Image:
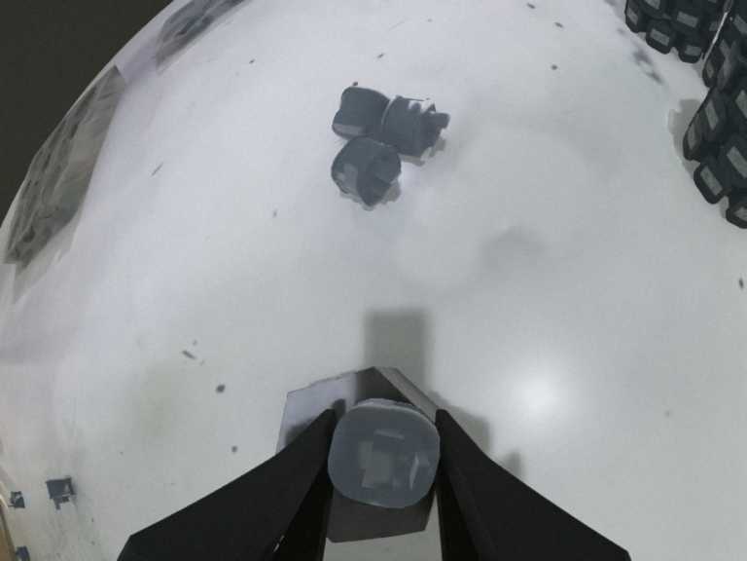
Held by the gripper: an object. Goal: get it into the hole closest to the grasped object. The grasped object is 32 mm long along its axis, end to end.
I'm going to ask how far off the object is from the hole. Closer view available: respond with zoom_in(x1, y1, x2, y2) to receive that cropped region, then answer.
zoom_in(210, 241, 530, 561)
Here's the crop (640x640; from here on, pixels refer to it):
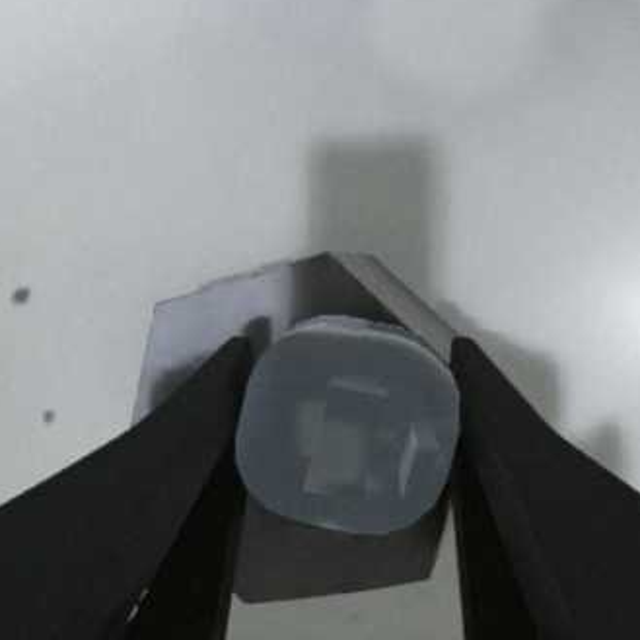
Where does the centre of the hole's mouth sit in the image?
(282,444)
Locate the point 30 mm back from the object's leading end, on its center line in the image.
(343,455)
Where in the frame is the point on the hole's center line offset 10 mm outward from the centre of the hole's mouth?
(261,456)
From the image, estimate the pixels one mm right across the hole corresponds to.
4.9
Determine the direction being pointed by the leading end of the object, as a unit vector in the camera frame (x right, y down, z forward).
[0.07, 0.25, 0.96]
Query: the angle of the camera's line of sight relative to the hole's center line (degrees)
26°
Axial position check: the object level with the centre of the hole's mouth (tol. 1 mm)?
no
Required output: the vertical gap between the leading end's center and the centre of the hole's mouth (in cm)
0.83 cm
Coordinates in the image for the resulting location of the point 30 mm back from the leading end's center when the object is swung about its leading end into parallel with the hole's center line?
(290,448)
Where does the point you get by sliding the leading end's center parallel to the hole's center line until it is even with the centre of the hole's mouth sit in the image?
(364,397)
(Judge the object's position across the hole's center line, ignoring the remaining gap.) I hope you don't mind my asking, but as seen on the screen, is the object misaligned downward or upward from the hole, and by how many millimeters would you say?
Upward, 10.3 mm
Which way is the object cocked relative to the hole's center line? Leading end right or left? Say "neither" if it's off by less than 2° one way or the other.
left
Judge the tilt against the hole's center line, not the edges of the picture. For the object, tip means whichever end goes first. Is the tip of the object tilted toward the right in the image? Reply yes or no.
no
